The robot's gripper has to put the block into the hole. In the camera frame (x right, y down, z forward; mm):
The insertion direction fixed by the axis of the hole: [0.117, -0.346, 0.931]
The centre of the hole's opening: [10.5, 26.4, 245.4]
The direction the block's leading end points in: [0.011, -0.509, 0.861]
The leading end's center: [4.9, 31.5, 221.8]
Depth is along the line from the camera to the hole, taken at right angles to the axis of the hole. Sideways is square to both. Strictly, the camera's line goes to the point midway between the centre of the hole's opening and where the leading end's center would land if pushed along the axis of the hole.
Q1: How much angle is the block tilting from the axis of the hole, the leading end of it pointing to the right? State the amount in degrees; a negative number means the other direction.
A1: -7
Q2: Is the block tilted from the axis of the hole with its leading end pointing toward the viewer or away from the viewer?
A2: Toward
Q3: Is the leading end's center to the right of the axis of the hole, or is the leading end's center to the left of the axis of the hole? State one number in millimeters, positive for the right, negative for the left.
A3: -3.3
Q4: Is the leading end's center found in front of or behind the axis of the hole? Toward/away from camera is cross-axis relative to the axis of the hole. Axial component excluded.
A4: In front
